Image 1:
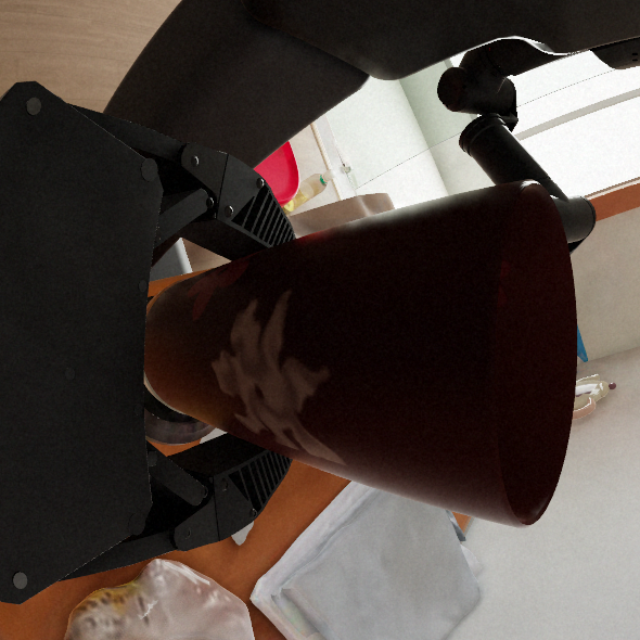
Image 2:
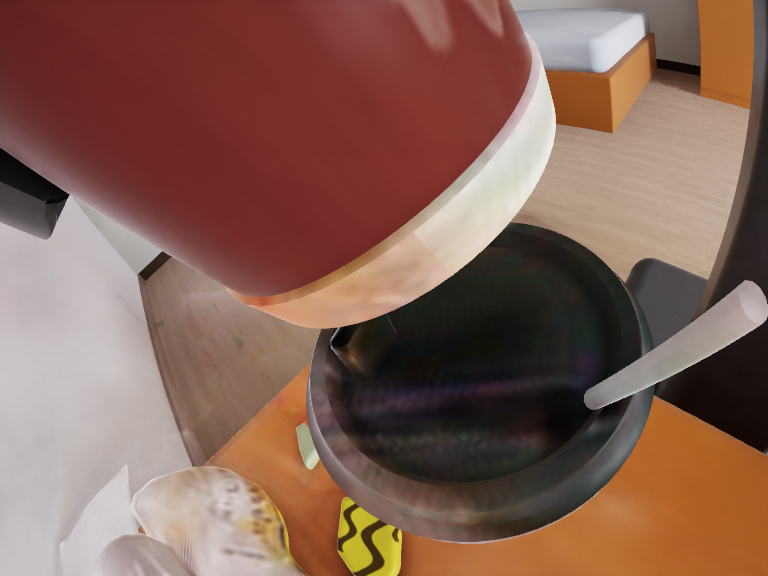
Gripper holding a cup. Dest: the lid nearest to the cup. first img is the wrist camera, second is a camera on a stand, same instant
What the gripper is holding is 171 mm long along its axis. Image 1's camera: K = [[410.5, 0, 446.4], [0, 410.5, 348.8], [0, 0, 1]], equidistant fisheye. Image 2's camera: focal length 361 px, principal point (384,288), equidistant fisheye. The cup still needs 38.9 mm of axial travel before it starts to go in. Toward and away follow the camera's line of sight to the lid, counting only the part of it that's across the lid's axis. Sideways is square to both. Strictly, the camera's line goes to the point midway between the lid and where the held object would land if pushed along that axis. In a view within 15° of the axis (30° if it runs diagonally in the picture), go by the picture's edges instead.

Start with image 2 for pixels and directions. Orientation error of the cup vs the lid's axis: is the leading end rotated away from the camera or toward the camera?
Away
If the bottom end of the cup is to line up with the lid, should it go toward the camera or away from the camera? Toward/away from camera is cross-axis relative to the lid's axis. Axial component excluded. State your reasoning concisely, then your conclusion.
Image 2: leading end at (383,168), lid at (465,330)
Image 1: leading end at (190,346), lid at (178,363)
Let g be the gap along the axis, d the offset away from image 2's camera, and s the offset to the right in image 2
s ≈ -4.3 mm
In image 2 it looks 31.7 mm out along the axis: 0.61 g + 0.79 d + 0.03 s = 31.7
In image 1 it looks 10.0 mm out along the axis: 0.49 g - 0.63 d + 0.6 s = 10.0
Solving: g = 38.9 mm, d = 10.3 mm
=> Toward
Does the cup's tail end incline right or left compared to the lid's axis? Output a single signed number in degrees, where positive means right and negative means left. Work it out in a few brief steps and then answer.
Leading end at (383,168)
30 mm back along its center line: (267,45)
If it were straight, that would be at (315,15)
The difference has a component of 55.2 px left
At about 6.57 px/mm, that's 55.2 / 6.57 = 8.4 mm
Its tail end leans asin(8.4 / 30) = 16° that way, so its leading end points right
=> -16
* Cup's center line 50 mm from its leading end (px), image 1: (245,347)
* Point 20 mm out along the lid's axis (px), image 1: (193,354)
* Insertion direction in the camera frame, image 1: [-0.86, 0.28, 0.43]
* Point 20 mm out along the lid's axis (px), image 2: (445,268)
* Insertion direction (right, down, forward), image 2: [0.34, 0.66, 0.66]
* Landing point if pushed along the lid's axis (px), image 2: (437,304)
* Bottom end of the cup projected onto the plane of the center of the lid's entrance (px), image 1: (162,365)
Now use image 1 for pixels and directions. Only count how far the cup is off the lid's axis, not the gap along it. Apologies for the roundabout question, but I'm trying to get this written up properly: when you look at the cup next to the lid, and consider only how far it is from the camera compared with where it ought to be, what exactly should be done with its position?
Move it farther from the camera
